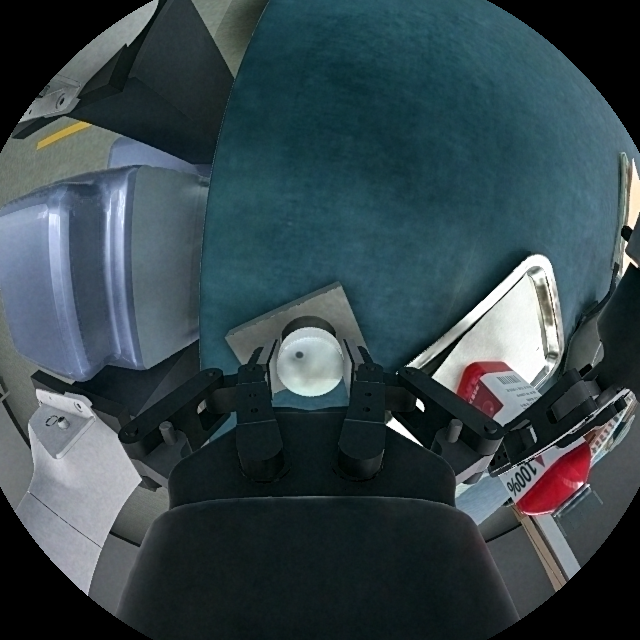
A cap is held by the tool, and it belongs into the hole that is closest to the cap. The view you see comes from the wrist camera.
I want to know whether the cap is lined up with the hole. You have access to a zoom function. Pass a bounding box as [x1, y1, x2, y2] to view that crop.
[240, 280, 350, 390]
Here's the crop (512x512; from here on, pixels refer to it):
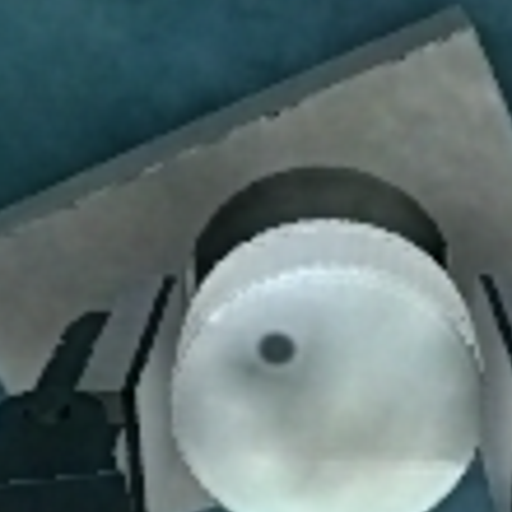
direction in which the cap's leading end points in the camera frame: [-0.05, -0.30, 0.95]
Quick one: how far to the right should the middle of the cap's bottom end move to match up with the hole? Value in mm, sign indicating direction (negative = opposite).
-0.6
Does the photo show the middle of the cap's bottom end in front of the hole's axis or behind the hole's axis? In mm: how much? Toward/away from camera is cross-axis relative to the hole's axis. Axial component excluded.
0.3 mm in front
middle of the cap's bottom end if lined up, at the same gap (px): (323, 357)
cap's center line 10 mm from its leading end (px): (328, 388)
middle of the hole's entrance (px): (320, 290)
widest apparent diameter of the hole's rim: 267 px
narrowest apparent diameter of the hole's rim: 236 px
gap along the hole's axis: 20.7 mm
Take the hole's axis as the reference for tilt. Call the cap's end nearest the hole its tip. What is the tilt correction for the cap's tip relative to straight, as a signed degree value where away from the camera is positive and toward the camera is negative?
-5°
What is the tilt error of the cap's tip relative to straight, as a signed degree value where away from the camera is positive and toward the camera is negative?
+5°
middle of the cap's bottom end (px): (327, 355)
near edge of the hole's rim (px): (316, 165)
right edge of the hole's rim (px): (454, 285)
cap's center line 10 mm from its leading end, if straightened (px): (329, 393)
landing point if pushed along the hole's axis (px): (324, 288)
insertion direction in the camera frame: [-0.06, -0.37, 0.93]
